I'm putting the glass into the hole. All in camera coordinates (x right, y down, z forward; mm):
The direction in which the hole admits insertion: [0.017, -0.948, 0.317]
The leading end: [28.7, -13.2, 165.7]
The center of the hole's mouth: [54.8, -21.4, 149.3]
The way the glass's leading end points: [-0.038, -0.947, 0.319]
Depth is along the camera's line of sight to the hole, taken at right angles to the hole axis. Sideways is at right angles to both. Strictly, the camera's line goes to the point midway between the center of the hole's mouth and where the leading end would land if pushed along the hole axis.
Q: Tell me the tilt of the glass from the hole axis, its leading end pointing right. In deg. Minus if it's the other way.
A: -3.1

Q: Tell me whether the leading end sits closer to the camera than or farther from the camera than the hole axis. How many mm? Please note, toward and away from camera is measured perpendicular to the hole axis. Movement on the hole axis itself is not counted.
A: farther, 10.4 mm

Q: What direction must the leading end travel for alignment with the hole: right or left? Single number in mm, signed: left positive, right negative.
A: -30.0
